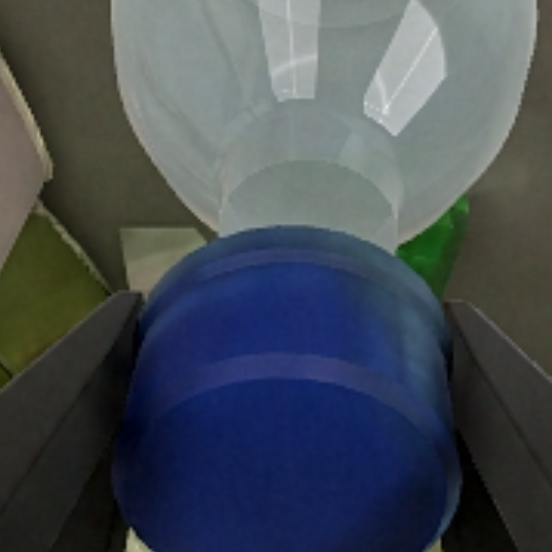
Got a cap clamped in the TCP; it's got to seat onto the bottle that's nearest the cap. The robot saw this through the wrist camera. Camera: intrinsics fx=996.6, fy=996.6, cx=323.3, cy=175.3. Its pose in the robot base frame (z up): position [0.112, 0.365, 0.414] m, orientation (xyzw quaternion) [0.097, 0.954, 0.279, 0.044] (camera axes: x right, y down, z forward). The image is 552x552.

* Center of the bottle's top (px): (307, 236)
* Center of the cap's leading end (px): (293, 357)
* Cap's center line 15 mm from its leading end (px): (287, 458)
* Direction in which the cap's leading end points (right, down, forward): [0.01, -0.51, 0.86]
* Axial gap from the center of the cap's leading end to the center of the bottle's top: 33 mm
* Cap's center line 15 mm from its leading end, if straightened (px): (284, 462)
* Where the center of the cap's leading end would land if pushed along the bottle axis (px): (306, 192)

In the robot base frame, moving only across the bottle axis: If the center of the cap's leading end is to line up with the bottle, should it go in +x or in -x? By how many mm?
1 mm +x

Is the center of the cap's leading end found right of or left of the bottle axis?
Left

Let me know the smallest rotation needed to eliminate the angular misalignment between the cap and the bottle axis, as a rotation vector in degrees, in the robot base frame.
[-2, 2, 0]

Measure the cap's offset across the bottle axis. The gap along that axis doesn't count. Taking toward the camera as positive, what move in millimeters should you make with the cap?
-8 mm

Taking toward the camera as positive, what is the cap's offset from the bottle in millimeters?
8 mm

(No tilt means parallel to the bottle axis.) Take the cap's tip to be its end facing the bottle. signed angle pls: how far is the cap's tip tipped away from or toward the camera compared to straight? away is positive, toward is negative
+2°

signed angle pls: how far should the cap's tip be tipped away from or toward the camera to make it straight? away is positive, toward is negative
-2°

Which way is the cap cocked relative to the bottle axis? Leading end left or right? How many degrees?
1° left
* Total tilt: 2°
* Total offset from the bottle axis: 8 mm
